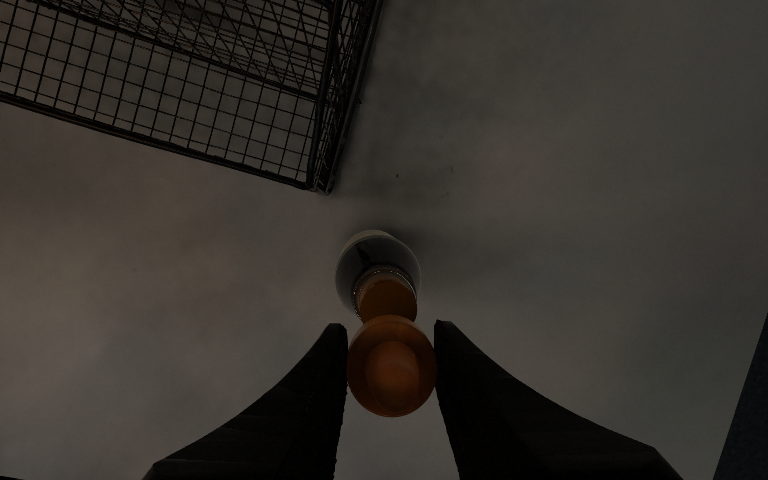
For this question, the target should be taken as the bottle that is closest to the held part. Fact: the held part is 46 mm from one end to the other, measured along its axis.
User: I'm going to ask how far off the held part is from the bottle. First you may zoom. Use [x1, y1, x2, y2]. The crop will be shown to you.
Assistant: [300, 200, 580, 480]
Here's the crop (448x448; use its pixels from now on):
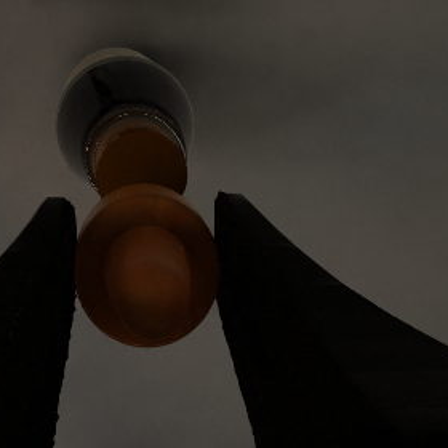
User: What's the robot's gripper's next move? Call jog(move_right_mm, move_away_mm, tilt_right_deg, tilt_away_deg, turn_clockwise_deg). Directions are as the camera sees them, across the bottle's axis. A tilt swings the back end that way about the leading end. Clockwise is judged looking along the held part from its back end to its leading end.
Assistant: jog(4.8, -11.0, 0, 15, 0)
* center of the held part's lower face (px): [143, 251]
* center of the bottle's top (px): [142, 176]
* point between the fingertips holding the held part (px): [145, 231]
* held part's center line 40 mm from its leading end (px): [152, 297]
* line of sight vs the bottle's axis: 17 deg
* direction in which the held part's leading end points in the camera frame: [-0.02, 0.16, 0.99]
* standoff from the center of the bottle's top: 20.9 mm
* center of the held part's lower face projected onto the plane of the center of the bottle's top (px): [135, 218]
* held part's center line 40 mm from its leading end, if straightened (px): [169, 359]
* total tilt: 15 deg
